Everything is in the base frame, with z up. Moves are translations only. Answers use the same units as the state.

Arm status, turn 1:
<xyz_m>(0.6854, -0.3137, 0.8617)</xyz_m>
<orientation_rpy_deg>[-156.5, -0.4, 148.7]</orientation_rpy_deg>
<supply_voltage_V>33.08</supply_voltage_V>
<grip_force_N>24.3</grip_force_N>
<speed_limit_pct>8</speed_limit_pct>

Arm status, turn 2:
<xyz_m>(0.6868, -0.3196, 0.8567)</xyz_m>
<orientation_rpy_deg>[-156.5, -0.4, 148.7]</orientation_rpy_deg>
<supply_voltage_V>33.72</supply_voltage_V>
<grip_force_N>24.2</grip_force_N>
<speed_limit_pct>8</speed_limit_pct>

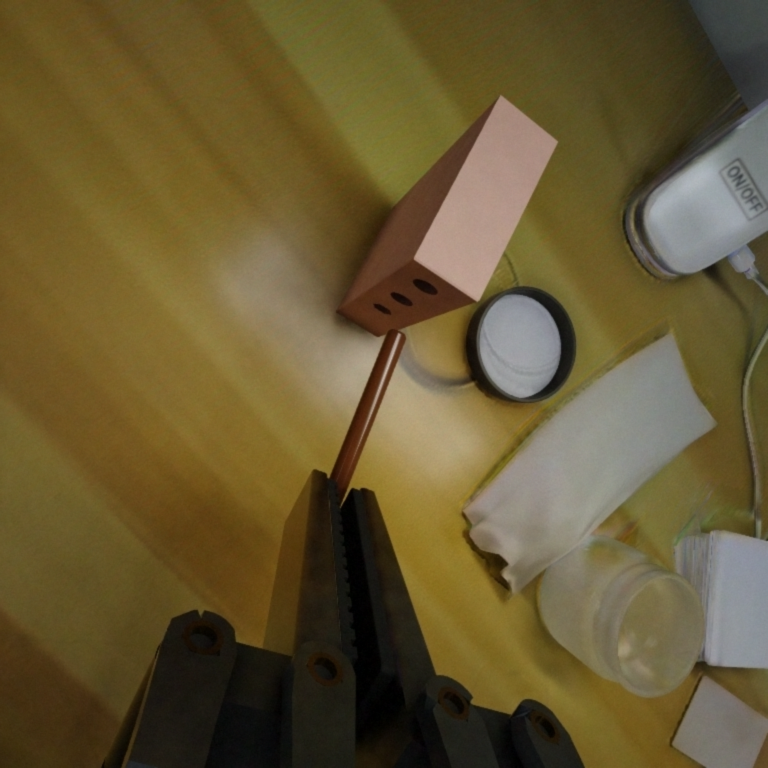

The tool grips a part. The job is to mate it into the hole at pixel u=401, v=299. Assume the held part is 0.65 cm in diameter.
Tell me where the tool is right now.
(0.6868, -0.3196, 0.8567)

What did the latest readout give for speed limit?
8%

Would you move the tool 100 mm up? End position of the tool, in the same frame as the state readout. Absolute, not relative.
(0.6868, -0.3196, 0.9567)
